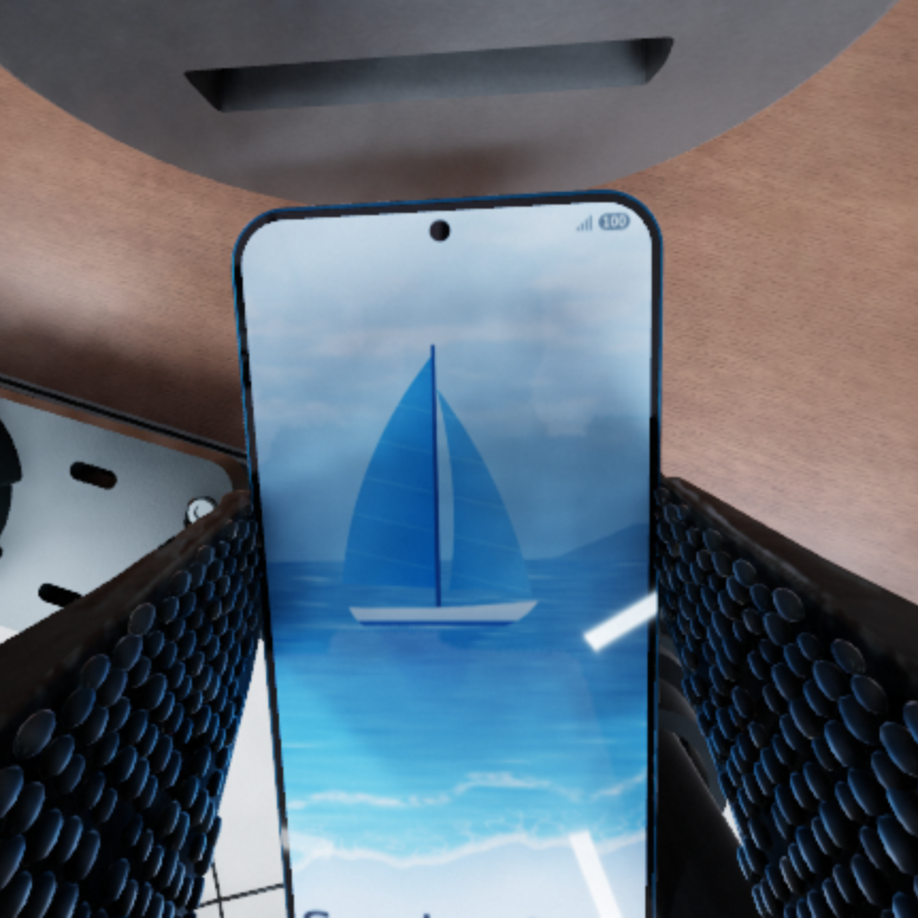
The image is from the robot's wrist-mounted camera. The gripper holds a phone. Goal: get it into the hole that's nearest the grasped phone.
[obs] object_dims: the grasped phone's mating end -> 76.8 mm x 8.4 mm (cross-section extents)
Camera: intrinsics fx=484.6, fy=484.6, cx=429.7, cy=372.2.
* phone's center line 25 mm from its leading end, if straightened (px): (448, 339)
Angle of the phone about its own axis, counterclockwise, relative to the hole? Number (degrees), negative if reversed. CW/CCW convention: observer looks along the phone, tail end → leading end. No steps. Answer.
-1
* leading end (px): (445, 199)
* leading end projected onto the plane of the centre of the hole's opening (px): (442, 86)
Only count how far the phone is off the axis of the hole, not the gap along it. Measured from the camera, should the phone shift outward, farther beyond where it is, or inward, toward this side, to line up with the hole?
Inward
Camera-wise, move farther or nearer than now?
Nearer
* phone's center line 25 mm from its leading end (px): (448, 339)
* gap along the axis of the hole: 20.4 mm
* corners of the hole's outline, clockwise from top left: (179, 71), (682, 35), (650, 85), (218, 112)
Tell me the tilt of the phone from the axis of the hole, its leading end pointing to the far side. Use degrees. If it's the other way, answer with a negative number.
-7
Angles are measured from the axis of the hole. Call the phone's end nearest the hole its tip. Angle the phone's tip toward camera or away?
away
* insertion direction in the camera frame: [-0.02, -1.00, 0.01]
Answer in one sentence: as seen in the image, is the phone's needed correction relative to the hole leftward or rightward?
Its needed correction is leftward.
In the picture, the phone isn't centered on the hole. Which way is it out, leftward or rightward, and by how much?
Rightward, 3.2 mm
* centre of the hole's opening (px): (424, 78)
